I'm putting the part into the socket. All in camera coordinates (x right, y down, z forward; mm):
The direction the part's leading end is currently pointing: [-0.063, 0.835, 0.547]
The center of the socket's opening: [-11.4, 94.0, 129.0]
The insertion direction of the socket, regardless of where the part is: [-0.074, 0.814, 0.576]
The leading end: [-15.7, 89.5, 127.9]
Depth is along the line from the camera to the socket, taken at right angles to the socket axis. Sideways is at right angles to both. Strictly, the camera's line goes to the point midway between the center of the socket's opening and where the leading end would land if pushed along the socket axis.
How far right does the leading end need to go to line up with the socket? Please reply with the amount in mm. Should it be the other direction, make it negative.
5
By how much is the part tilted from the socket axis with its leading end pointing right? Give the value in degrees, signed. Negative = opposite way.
1
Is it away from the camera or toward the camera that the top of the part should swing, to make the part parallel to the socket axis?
Toward
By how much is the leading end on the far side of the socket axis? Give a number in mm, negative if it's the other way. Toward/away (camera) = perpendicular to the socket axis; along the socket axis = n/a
2
